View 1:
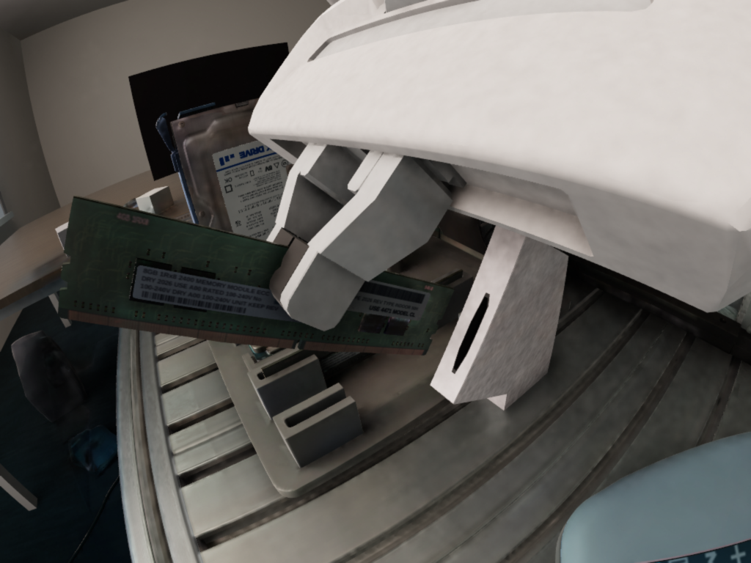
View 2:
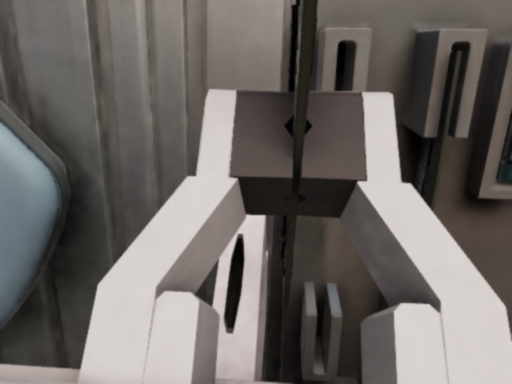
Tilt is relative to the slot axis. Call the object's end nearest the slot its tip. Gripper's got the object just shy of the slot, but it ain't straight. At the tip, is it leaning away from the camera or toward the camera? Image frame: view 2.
Away

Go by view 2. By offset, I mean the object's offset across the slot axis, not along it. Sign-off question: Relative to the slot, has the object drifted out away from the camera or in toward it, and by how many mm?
Out away from the camera, 0.8 mm

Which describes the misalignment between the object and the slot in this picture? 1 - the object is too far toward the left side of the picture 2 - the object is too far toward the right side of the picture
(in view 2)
2

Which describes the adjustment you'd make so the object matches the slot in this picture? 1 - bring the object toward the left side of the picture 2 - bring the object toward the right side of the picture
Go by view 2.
1
